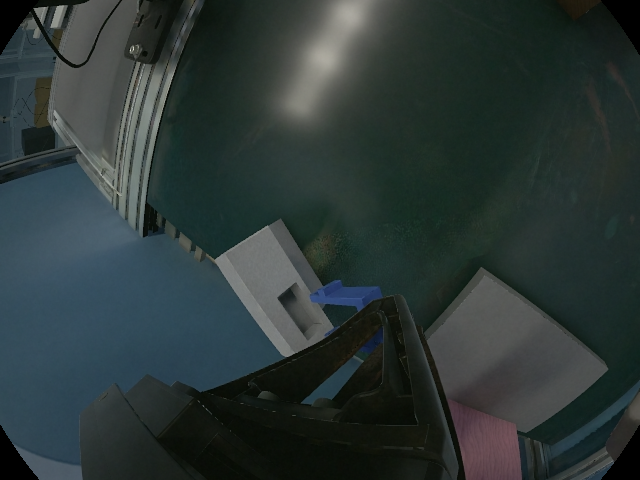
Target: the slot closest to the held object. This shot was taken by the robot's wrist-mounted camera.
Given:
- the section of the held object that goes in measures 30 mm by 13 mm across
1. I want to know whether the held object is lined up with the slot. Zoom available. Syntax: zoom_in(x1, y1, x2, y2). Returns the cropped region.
zoom_in(240, 230, 380, 370)
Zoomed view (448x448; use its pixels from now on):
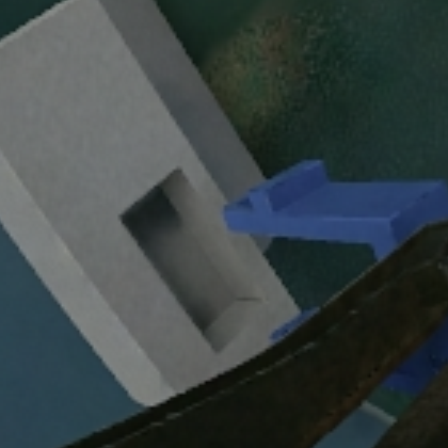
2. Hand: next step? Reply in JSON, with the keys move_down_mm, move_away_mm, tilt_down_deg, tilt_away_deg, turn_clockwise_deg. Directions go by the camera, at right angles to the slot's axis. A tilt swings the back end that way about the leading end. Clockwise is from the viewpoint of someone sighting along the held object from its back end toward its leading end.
{"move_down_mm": -1.1, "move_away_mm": -10.9, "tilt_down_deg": -4, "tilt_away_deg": 0, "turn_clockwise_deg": -13}
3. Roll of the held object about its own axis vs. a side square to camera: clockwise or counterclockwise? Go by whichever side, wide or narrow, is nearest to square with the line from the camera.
Counterclockwise
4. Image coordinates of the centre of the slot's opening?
(197, 262)
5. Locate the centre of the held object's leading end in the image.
(269, 270)
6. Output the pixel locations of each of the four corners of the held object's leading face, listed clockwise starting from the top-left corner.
(217, 209), (265, 183), (316, 324), (272, 354)
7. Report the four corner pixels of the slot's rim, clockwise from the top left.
(117, 216), (179, 165), (270, 301), (217, 355)
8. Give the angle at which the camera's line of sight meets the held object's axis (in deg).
36
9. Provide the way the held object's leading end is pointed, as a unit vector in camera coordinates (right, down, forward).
[-0.57, 0.15, 0.81]
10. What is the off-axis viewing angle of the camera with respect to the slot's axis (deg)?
31
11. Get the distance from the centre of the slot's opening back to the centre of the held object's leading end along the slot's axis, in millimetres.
7.1
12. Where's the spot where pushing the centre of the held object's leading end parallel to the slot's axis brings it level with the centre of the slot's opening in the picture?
(246, 269)
